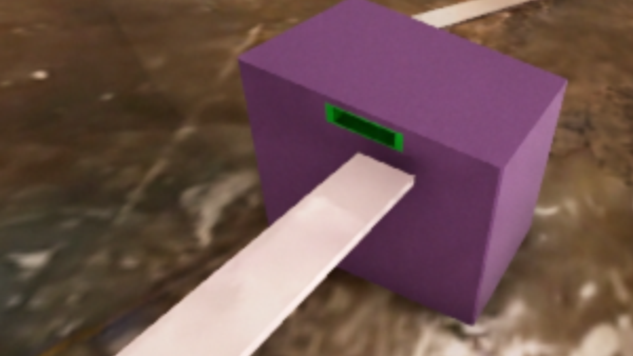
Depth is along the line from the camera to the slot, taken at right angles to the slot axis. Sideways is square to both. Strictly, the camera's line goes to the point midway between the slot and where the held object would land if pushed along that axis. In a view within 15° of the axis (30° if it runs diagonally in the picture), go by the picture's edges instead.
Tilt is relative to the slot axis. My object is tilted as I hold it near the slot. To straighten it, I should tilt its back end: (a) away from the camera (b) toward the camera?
a
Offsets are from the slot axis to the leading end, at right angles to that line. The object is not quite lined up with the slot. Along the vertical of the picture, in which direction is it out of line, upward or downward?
Downward
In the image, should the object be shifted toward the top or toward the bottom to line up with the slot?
Toward the top
